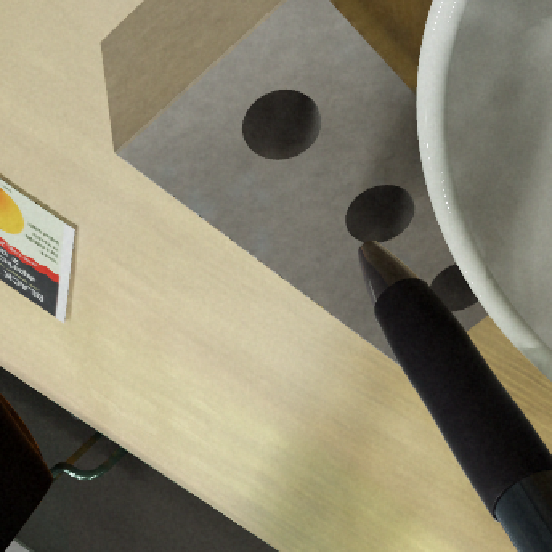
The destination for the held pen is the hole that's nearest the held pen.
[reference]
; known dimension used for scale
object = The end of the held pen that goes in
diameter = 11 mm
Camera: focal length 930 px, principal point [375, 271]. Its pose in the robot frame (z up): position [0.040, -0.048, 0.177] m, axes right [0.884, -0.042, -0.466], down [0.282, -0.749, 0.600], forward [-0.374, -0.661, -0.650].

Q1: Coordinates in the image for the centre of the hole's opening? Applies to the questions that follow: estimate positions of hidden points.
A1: [380, 214]
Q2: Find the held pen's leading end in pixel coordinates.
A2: [368, 249]
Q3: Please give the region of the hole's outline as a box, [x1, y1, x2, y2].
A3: [345, 184, 414, 243]
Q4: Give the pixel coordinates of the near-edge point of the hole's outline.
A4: [368, 188]
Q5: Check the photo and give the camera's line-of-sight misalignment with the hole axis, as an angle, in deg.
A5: 40
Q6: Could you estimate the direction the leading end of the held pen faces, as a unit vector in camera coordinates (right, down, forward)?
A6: [-0.39, -0.62, 0.68]
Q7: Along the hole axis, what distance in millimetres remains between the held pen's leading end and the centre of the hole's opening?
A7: 3.3 mm
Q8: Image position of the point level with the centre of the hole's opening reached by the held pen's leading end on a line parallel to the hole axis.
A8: [362, 237]
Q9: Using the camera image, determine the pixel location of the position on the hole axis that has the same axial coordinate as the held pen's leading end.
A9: [385, 226]
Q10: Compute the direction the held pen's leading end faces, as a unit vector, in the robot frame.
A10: [-0.77, 0.02, -0.63]
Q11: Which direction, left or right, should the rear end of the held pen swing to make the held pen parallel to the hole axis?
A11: left
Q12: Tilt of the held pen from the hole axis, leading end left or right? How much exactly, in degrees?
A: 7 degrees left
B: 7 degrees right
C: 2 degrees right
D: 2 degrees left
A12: A
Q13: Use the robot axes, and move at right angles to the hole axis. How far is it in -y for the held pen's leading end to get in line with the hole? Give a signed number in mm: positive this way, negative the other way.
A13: -4.0
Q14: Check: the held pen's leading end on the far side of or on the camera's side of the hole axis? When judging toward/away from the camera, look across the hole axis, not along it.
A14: far side
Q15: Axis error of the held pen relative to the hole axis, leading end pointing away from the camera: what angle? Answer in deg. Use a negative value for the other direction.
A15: -3
